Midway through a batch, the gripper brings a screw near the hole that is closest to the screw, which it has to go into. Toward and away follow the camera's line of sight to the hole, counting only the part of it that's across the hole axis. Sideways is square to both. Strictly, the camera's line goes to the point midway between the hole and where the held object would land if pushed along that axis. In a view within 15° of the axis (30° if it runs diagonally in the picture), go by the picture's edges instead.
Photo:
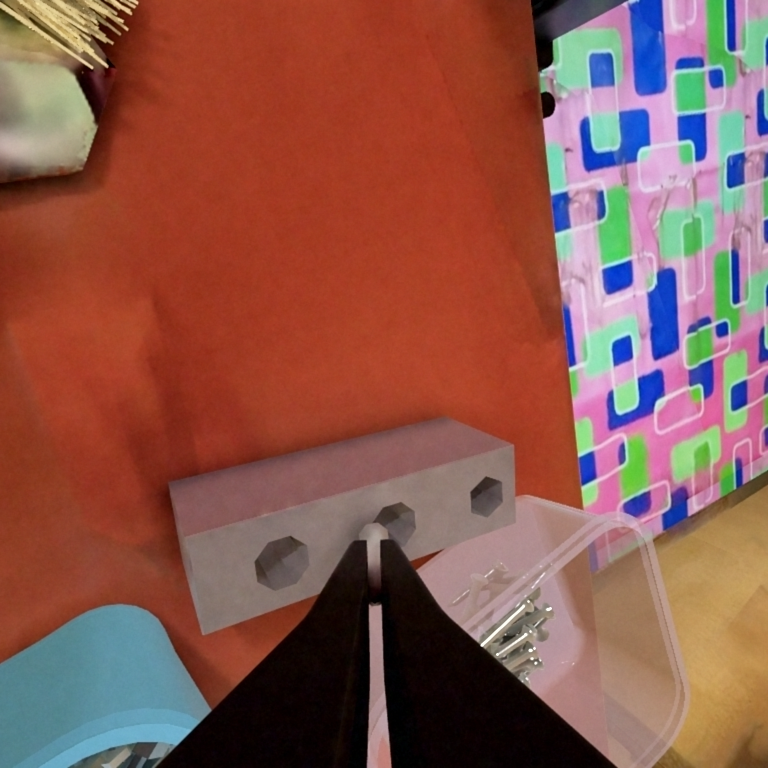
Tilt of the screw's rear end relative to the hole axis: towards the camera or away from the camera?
towards
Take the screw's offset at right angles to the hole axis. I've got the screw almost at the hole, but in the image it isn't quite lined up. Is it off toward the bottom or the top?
bottom
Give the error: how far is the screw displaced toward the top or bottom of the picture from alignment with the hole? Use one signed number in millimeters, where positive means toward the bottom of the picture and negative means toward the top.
+5.3 mm
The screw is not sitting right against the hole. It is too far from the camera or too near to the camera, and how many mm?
Too near to the camera, by 4.9 mm.
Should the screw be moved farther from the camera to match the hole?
Yes
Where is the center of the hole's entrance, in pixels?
(393,527)
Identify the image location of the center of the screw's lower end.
(374,536)
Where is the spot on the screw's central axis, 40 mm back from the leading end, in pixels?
(374,593)
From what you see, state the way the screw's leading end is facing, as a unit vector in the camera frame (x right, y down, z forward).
[-0.02, 0.02, 1.00]
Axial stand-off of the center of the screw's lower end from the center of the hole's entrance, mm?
2.7 mm
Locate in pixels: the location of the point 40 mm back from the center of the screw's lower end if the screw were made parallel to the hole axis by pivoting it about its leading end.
(463,623)
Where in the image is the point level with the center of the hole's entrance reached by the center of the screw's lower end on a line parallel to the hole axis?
(369,532)
